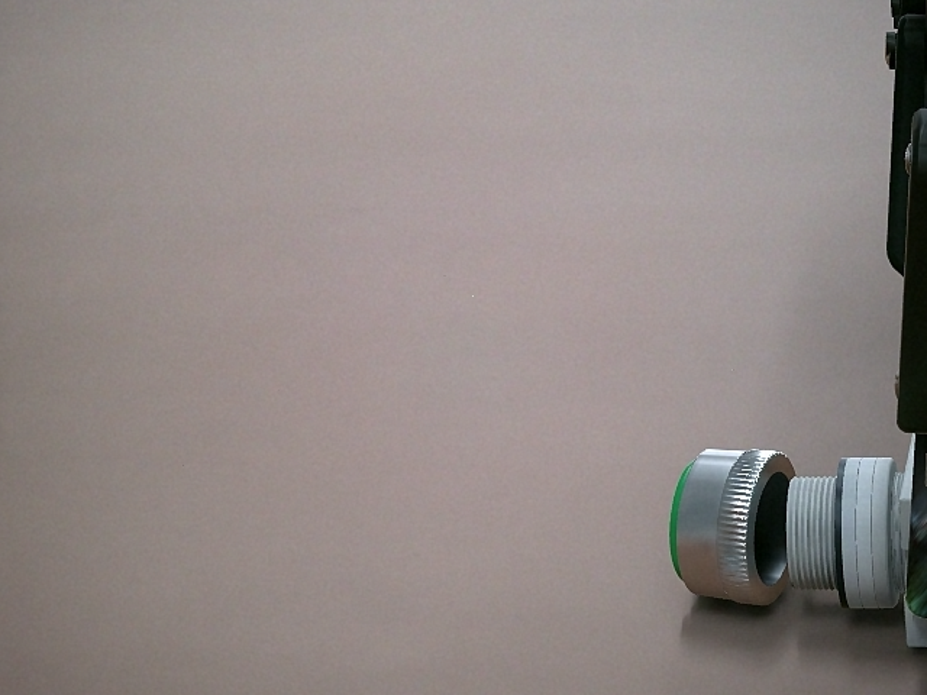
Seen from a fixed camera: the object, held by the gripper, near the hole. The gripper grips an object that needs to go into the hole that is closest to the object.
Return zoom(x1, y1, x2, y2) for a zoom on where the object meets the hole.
zoom(680, 410, 920, 650)
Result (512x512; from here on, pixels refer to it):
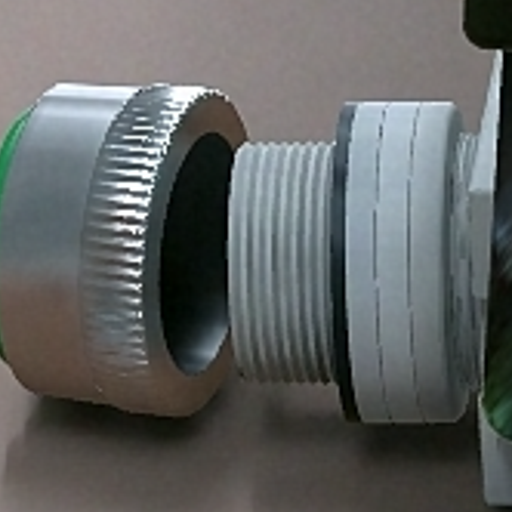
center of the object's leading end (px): [242, 263]
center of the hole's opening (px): [202, 253]
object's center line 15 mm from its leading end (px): [416, 262]
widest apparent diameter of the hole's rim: 245 px
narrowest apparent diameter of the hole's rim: 83 px
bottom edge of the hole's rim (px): [190, 376]
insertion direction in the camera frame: [-0.90, -0.07, 0.42]
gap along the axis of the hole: 4.4 mm
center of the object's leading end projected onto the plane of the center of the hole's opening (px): [195, 258]
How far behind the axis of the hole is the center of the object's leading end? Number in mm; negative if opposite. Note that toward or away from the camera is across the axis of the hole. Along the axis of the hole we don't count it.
-1.7
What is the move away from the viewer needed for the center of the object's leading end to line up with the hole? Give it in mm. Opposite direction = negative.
1.7
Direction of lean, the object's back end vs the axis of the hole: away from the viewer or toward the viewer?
away
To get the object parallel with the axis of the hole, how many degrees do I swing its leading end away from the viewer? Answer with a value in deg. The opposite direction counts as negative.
12
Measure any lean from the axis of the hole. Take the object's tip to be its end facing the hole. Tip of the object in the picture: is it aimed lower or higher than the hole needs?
lower
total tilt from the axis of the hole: 14°
